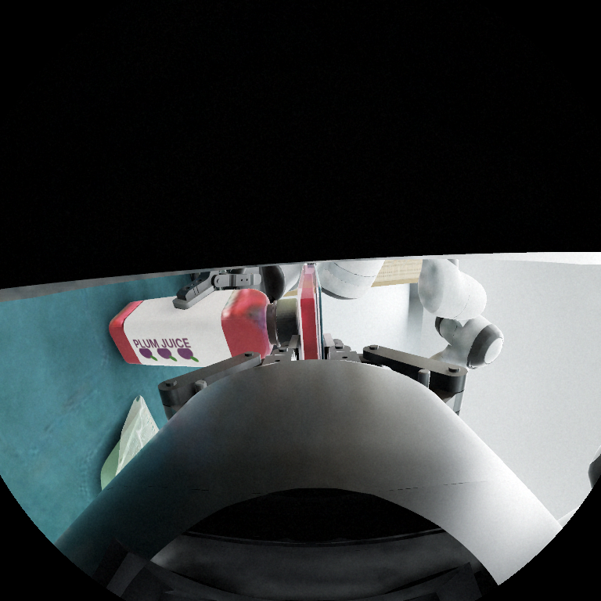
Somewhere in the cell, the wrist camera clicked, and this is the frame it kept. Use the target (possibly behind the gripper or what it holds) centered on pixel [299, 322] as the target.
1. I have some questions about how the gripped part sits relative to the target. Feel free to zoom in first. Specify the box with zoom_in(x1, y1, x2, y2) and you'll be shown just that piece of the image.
zoom_in(210, 200, 430, 420)
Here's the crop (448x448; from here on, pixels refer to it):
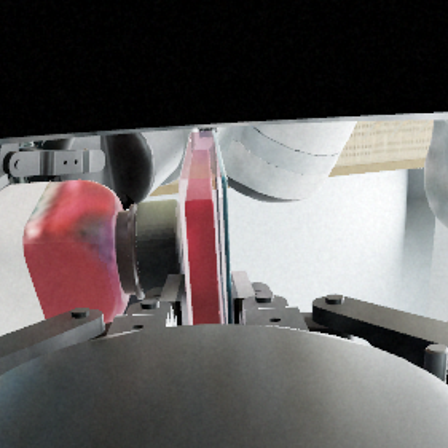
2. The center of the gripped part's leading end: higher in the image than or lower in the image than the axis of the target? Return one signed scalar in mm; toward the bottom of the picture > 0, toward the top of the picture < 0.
0
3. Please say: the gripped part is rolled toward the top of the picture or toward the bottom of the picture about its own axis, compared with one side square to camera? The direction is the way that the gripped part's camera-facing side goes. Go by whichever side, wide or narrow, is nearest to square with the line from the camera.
down
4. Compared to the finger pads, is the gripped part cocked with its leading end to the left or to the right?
left
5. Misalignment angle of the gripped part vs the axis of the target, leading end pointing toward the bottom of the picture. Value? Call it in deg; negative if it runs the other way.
-1
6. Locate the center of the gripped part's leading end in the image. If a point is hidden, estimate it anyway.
(192, 248)
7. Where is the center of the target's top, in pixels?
(183, 248)
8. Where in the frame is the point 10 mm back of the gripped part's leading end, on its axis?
(215, 247)
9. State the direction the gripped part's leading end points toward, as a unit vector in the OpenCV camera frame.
[-1.00, 0.06, 0.05]
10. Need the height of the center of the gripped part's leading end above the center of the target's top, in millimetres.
4 mm
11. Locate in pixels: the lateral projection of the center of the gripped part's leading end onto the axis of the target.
(192, 247)
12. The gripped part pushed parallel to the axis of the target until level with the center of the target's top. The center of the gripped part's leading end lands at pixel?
(183, 248)
